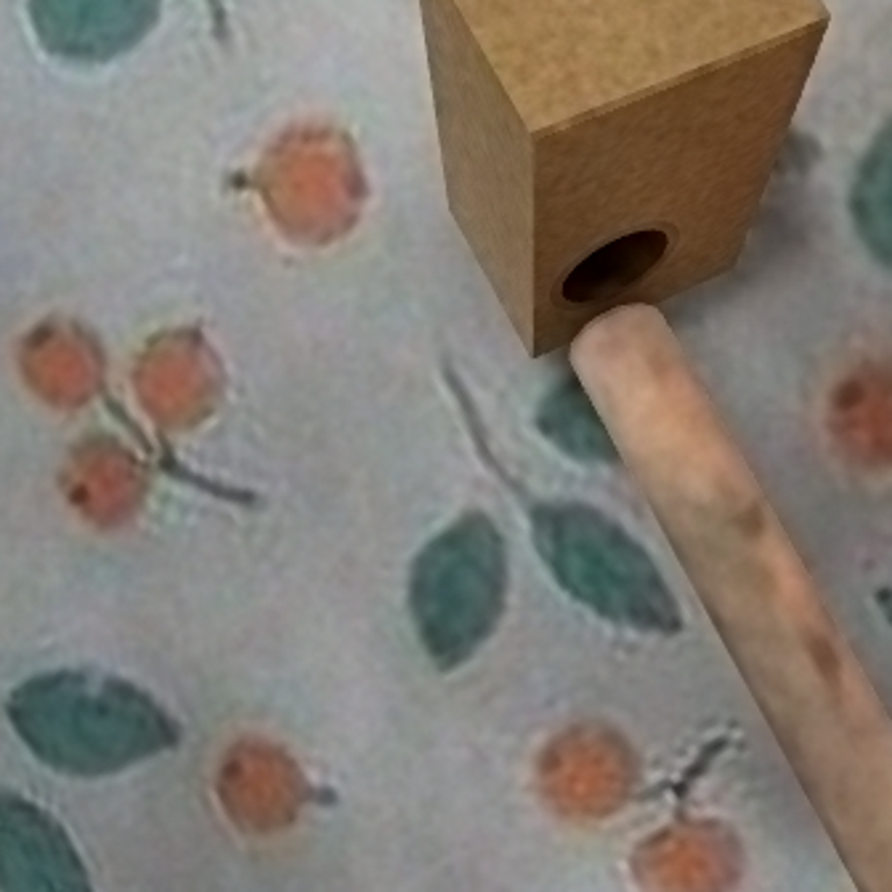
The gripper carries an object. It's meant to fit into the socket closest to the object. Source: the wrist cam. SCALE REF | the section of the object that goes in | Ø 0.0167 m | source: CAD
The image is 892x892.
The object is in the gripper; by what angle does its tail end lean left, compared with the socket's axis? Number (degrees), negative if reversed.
1
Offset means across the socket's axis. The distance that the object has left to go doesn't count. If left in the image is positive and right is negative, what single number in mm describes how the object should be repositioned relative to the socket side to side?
-5.5 mm
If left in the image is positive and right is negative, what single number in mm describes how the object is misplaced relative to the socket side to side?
+5.5 mm
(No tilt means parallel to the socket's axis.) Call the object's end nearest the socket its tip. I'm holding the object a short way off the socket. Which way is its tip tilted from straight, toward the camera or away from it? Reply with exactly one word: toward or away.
toward
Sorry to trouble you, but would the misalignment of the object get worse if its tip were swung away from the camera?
No
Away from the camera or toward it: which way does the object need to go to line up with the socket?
toward
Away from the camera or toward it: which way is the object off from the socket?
away
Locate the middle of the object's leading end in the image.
[604, 317]
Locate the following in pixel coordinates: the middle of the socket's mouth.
[615, 267]
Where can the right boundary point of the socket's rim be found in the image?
[667, 236]
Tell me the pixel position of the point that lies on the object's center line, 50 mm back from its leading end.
[754, 589]
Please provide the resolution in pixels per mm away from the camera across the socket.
2.5
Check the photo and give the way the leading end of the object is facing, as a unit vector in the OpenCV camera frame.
[-0.48, -0.87, 0.15]
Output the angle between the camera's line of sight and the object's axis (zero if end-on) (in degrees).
73 degrees
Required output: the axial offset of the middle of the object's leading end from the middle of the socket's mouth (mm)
3.4 mm
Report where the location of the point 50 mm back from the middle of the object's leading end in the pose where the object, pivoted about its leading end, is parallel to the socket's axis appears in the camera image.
[758, 587]
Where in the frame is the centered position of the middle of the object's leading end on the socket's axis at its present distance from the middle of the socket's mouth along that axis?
[625, 284]
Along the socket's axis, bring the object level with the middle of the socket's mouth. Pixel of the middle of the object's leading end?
[595, 300]
